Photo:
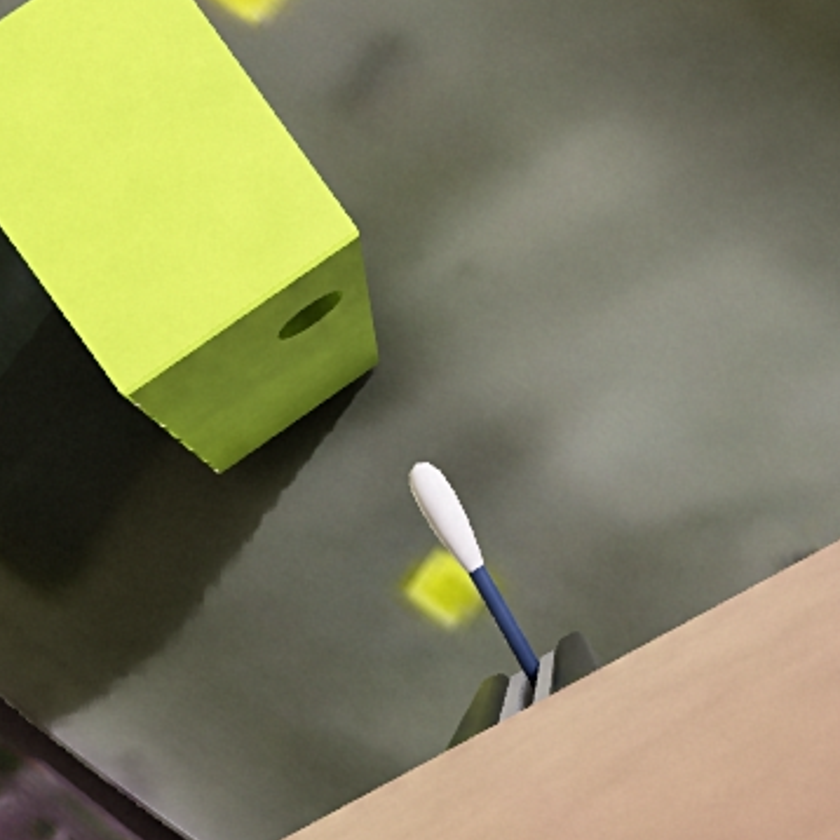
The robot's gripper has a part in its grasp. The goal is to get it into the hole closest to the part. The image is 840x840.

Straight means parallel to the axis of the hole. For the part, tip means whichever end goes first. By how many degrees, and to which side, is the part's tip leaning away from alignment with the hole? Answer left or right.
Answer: 6 degrees, right
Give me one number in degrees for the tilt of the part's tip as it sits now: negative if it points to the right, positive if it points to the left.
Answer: -6°
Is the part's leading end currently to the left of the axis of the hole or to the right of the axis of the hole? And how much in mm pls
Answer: 0 mm
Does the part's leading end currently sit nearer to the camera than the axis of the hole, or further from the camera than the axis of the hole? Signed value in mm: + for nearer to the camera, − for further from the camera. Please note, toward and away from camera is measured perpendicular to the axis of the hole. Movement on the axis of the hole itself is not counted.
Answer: 2
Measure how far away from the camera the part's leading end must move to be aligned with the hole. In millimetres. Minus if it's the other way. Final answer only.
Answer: 2
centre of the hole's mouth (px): (310, 315)
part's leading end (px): (416, 463)
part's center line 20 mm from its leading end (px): (494, 602)
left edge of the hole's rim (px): (277, 338)
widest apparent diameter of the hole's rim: 81 px
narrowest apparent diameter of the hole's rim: 19 px
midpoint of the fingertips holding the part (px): (577, 743)
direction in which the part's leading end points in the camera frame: [-0.49, -0.87, -0.11]
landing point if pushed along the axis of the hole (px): (307, 311)
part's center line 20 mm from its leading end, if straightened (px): (509, 594)
